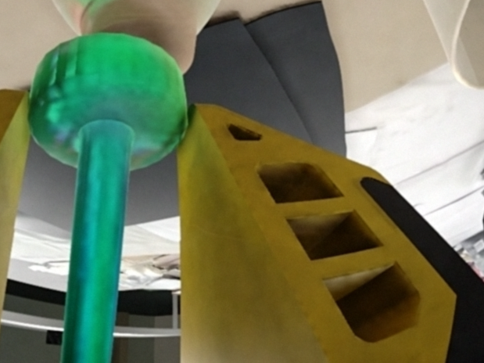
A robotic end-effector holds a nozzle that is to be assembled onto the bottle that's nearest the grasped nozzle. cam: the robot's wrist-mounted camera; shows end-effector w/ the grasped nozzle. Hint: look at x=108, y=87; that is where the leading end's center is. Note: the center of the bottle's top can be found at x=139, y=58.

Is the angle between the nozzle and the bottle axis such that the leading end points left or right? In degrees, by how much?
1 degree left
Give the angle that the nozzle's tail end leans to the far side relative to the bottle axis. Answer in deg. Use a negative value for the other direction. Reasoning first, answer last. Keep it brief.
If it were straight, the nozzle would be seen about 55° from end-on
It's seen about 47° from end-on
Its tail end leans 55 - 47 = 8° to the near side, so its leading end points to the far side
So: -8
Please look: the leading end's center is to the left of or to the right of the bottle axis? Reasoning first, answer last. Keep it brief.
Leading end at x=108, y=87, bottle at x=139, y=58
Gap along the axis ≈ 6.9 mm
Pushed straight on, it lands at x=109, y=62
Its miss has a component of 29.9 px left
Scale that way ≈ 4.51 px/mm
Offset = 29.9 / 4.51 = 6.6 mm
So: left
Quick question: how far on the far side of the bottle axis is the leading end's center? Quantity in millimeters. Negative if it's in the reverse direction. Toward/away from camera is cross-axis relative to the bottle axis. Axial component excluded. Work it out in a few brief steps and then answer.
Leading end at x=108, y=87, bottle at x=139, y=58
Gap along the axis ≈ 6.9 mm
Pushed straight on, it lands at x=109, y=62
Its miss has a component of 4.7 px to the far side
Scale that way ≈ 2.84 px/mm
Offset = 4.7 / 2.84 = 1.7 mm
So: 1.7
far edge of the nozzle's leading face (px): x=109, y=132
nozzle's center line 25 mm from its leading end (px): x=104, y=191
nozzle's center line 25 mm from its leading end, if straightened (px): x=102, y=198
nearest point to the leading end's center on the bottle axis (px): x=139, y=83
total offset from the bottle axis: 6.8 mm
